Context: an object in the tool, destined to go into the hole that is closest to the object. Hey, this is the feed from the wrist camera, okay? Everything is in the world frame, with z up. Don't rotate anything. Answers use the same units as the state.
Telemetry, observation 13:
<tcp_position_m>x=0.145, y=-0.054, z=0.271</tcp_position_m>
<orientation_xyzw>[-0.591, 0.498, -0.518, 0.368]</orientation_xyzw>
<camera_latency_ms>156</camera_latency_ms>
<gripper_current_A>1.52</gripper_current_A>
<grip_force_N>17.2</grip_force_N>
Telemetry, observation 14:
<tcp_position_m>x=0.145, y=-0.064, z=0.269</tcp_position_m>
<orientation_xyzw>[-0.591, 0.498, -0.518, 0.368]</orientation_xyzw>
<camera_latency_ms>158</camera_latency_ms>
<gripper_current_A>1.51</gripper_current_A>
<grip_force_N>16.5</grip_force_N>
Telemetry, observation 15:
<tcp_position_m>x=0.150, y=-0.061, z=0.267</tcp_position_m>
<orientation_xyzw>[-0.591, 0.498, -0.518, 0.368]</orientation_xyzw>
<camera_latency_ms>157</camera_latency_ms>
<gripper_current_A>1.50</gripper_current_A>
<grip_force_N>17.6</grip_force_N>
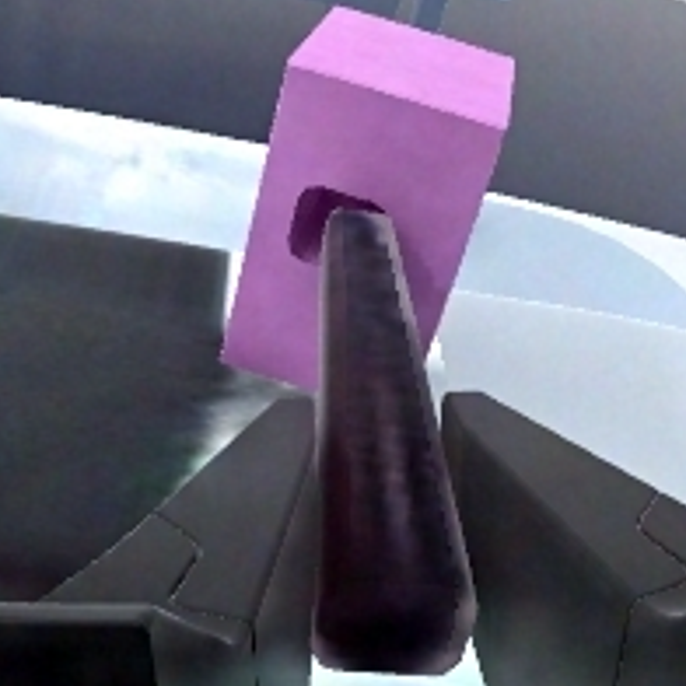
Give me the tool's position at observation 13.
x=0.145, y=-0.054, z=0.271
